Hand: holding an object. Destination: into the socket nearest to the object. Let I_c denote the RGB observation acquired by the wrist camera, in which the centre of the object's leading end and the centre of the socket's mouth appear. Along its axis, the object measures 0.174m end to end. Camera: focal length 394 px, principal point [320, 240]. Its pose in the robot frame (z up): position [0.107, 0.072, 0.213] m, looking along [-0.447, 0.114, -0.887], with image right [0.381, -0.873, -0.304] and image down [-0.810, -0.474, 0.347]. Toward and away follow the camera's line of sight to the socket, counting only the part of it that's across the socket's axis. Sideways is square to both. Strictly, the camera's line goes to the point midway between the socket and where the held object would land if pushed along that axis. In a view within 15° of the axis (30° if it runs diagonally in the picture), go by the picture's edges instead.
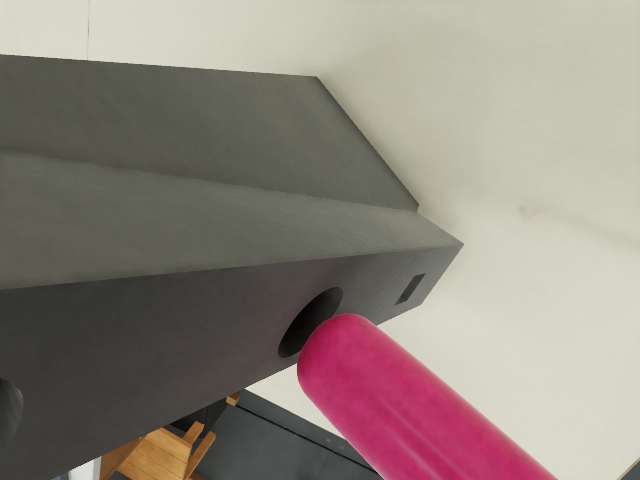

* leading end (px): [314, 334]
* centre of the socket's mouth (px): [311, 322]
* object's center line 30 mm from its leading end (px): [420, 434]
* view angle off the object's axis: 74 deg
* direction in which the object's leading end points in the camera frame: [-0.71, -0.56, 0.42]
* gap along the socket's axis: 4.2 mm
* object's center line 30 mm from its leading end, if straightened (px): [419, 436]
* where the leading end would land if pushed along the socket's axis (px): [301, 322]
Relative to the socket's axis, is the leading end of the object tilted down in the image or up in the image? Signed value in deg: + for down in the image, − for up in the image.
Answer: 1
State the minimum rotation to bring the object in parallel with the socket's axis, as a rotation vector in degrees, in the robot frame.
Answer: [-1, 0, 0]
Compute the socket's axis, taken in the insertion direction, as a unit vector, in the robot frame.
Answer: [0.00, 0.93, -0.37]
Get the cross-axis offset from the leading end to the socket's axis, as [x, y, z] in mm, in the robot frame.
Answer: [-2.2, -1.9, -4.7]
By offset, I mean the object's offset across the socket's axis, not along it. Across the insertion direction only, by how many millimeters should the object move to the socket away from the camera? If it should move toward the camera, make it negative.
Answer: +5.3 mm
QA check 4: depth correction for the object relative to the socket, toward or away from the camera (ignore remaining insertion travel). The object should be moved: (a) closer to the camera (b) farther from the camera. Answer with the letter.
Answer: b
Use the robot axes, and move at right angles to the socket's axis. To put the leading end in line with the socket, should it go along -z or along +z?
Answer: -z
